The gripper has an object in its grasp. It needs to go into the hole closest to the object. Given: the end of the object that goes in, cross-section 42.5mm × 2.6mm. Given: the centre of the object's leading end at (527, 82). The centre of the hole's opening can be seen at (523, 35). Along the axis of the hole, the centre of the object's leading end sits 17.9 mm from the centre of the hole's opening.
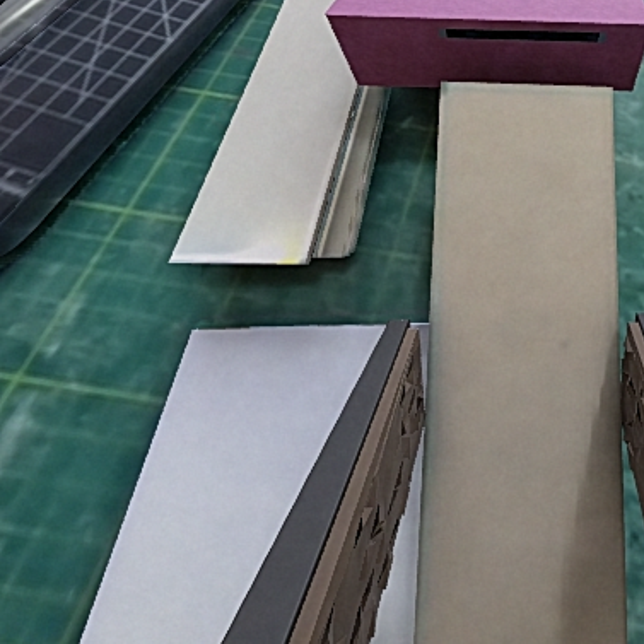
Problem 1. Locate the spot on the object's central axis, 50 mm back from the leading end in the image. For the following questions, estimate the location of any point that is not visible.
(525, 299)
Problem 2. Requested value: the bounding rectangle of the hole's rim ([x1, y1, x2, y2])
[445, 28, 599, 42]
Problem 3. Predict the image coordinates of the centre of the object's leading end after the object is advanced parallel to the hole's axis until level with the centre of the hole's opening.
(528, 40)
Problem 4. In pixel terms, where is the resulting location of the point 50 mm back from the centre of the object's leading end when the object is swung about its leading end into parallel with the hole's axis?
(520, 308)
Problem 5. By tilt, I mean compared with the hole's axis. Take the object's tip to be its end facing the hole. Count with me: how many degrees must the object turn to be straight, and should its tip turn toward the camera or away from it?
34 degrees, away from the camera.
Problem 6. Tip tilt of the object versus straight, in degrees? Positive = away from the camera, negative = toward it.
-34°
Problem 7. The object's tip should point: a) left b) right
b
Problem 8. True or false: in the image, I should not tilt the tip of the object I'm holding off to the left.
True
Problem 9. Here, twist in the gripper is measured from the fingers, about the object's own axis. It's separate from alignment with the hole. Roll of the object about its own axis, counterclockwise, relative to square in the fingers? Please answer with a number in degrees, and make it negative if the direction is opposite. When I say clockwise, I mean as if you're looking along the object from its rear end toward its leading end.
1
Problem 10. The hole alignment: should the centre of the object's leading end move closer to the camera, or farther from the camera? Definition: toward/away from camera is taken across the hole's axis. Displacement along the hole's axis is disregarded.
closer
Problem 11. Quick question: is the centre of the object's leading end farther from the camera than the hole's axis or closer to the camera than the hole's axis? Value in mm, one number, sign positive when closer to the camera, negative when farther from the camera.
-1.7
